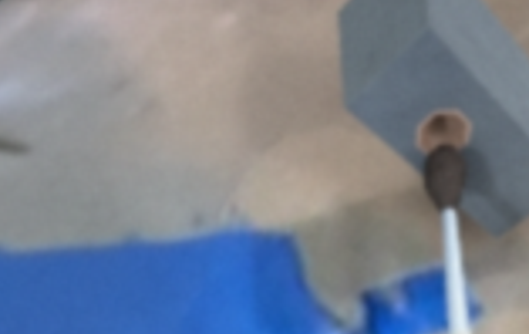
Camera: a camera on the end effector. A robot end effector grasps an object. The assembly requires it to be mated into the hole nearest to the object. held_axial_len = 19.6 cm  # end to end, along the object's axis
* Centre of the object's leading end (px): [443, 152]
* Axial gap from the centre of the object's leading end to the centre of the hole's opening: 2.5 mm
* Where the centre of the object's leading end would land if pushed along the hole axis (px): [442, 145]
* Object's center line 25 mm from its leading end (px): [450, 229]

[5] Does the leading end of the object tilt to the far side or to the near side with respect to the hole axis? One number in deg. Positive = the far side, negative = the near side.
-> -0.1
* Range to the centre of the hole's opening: 24.0 cm
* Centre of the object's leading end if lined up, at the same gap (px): [444, 141]
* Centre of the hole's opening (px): [443, 134]

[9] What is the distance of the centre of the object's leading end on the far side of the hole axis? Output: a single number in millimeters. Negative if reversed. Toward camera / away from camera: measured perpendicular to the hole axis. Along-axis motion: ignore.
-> 3.6
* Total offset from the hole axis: 3.6 mm
